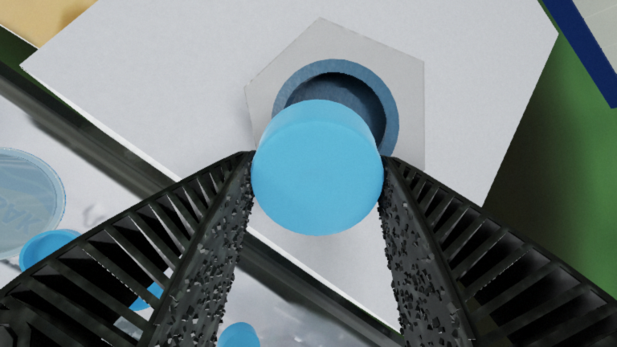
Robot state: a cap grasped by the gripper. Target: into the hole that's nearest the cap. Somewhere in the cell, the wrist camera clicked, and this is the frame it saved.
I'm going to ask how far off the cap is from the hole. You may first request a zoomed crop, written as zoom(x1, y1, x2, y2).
zoom(220, 20, 430, 230)
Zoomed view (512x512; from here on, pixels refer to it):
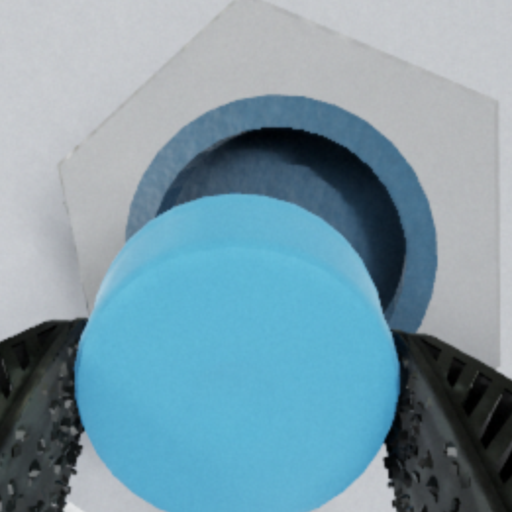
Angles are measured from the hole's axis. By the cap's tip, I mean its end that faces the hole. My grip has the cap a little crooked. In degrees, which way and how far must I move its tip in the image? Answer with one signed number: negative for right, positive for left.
-12°
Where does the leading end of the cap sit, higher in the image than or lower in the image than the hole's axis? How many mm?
lower, 3.1 mm
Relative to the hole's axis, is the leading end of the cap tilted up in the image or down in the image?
up
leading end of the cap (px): (236, 336)
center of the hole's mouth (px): (272, 263)
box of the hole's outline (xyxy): [150, 127, 406, 383]
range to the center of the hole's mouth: 10.7 cm
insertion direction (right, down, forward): [0.23, -0.35, 0.91]
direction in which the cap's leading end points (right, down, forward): [0.03, -0.46, 0.89]
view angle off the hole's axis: 15 deg
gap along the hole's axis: 26.4 mm
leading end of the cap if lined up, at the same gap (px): (236, 311)
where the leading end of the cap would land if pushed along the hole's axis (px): (272, 283)
